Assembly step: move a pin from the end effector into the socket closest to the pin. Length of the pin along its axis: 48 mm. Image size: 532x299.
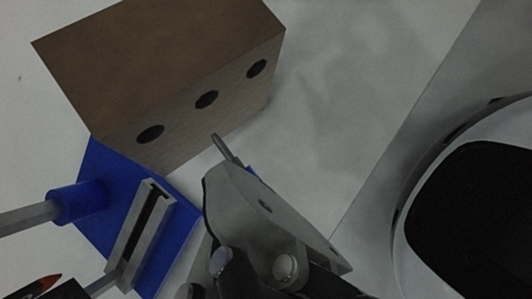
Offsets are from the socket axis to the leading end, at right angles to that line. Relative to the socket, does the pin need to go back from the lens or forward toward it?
Forward toward the lens, 2.9 mm.
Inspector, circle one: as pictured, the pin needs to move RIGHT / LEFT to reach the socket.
Right
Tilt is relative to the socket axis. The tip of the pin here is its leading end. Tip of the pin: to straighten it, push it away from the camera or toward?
Away
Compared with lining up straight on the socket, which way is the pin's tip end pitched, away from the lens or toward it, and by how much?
Toward the lens, 10°
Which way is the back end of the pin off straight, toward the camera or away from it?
Away from the camera, by 10°.
